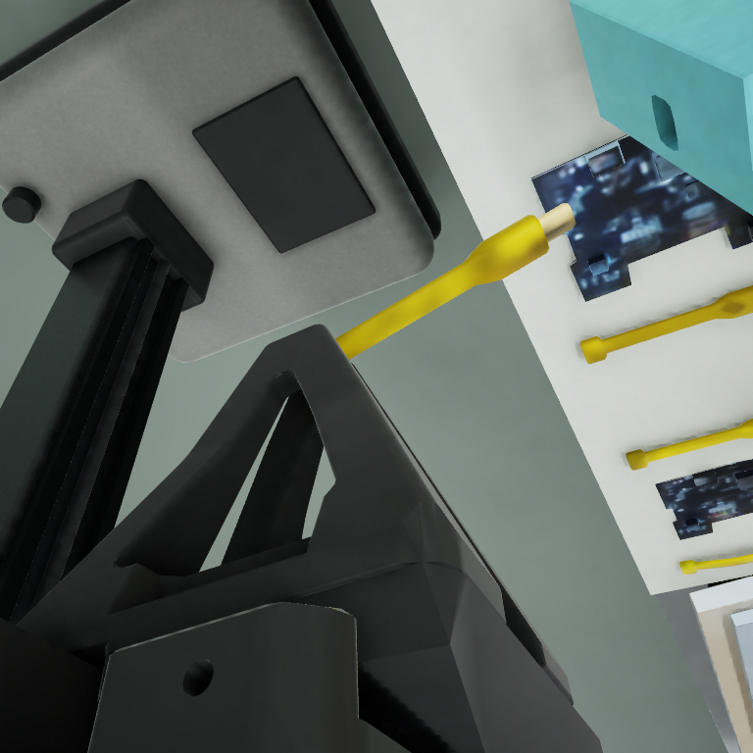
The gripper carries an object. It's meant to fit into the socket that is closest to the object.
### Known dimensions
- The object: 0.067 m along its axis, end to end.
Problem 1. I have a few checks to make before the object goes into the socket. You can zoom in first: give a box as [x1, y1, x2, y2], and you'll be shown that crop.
[360, 30, 710, 380]
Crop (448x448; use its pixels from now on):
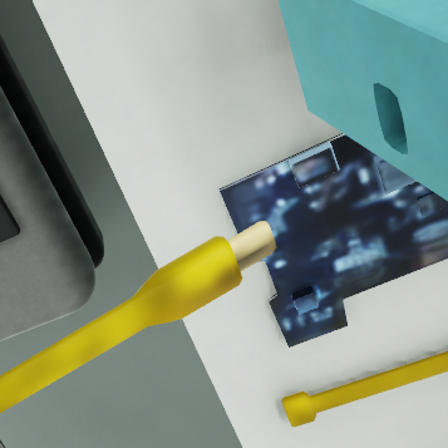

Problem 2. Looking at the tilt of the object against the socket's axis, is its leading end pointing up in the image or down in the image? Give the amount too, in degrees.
1 deg down

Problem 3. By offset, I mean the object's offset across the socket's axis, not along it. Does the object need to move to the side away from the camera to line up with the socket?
No

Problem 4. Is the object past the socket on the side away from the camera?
Yes

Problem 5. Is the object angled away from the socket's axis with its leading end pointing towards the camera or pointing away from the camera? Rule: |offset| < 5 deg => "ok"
ok
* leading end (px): [271, 234]
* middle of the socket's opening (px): [390, 119]
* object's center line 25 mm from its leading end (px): [134, 315]
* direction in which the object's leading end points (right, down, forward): [0.86, -0.50, -0.11]
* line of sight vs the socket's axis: 67 deg
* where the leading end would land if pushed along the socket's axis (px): [396, 156]
